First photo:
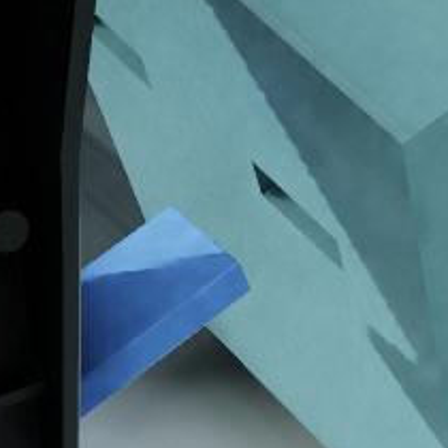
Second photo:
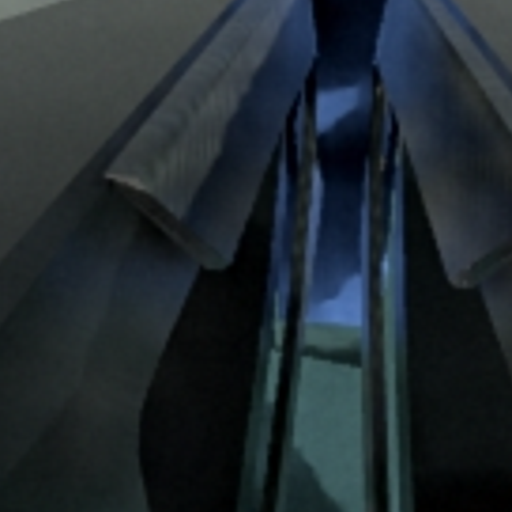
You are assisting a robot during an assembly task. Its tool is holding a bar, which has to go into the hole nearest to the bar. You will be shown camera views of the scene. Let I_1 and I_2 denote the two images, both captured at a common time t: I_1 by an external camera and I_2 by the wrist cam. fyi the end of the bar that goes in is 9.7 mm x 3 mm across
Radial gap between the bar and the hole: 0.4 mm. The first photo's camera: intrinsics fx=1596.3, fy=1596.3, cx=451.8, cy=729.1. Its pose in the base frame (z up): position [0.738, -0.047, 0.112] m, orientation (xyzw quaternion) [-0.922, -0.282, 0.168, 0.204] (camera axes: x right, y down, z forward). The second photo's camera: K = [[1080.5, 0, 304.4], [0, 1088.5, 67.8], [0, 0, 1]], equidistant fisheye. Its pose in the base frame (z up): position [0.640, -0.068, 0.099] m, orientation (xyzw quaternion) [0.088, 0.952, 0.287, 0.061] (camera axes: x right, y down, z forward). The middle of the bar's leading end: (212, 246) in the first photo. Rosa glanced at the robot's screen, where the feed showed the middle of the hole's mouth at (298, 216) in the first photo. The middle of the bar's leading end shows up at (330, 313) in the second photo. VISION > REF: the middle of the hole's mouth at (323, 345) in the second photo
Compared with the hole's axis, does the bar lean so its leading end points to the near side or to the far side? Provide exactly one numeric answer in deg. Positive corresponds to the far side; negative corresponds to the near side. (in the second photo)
1
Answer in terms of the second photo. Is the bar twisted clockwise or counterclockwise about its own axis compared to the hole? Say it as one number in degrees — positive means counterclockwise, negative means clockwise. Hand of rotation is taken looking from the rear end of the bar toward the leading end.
11
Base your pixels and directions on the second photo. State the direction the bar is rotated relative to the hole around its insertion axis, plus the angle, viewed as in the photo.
counterclockwise, 11°
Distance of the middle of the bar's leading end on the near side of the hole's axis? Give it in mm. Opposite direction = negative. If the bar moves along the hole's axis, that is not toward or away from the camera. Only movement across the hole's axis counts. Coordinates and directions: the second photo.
2.3
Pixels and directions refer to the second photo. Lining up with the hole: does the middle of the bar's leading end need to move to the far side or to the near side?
Far side
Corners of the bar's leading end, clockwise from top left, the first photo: (171, 203), (241, 260), (253, 290), (184, 233)
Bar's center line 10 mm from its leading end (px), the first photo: (105, 324)
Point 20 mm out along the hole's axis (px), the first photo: (90, 371)
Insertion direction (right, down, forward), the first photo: [0.76, -0.63, 0.17]
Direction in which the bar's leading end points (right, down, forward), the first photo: [0.75, -0.63, 0.19]
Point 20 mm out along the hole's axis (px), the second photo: (333, 191)
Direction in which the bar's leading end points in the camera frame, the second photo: [-0.02, 0.82, 0.57]
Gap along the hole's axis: 7.2 mm
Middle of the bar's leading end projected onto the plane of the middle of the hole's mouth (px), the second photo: (326, 363)
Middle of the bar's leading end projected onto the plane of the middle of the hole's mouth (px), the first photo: (286, 191)
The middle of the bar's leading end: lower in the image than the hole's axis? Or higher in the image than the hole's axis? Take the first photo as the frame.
Higher
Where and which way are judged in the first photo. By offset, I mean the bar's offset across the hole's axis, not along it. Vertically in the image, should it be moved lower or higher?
Lower
